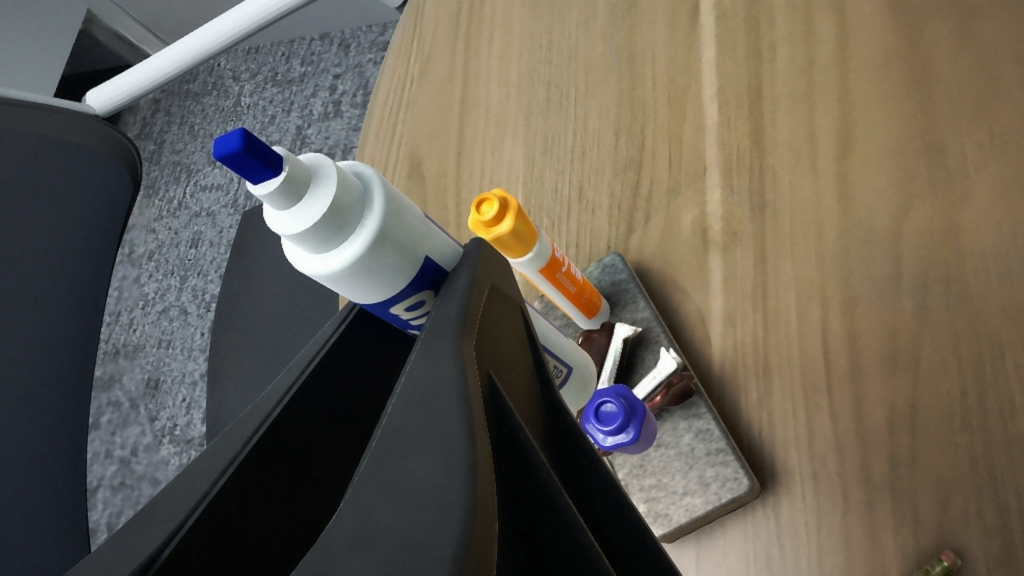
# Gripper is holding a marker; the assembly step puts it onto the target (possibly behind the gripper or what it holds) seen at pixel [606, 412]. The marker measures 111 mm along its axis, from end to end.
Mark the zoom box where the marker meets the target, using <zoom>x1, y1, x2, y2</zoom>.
<zoom>480, 290, 650, 460</zoom>
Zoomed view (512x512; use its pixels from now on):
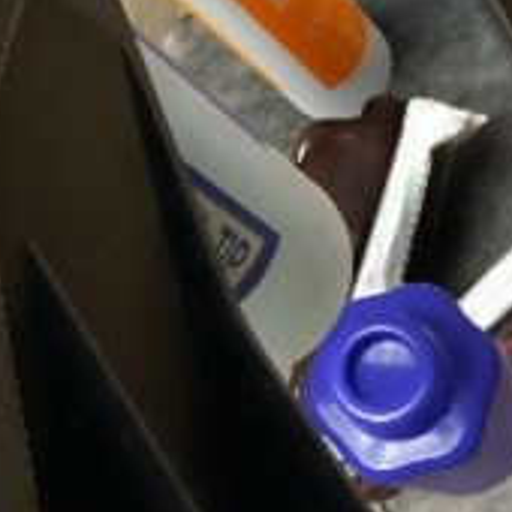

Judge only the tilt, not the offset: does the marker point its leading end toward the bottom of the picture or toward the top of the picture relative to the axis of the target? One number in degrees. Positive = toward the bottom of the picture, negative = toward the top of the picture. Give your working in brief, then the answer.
Leading end at (250,271)
10 mm back along its center line: (204,238)
If it were straight, that would be at (205,242)
The difference has a component of 3.6 px toward the top of the picture
At about 12.64 px/mm, that's 3.6 / 12.64 = 0.3 mm
Its tail end leans asin(0.3 / 10) = 2° that way, so its leading end points toward the bottom of the picture
Final answer: 2

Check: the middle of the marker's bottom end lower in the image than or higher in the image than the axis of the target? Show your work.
Leading end at (250,271), target at (380,368)
Gap along the axis ≈ 32.0 mm
Pushed straight on, it lands at (366,347)
Its miss has a component of 22.2 px toward the top of the picture
Scale that way ≈ 10.68 px/mm
Offset = 22.2 / 10.68 = 2.1 mm
Final answer: higher

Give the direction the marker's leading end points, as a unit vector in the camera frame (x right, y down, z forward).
[0.41, 0.36, 0.84]

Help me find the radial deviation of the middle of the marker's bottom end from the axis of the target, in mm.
2.4
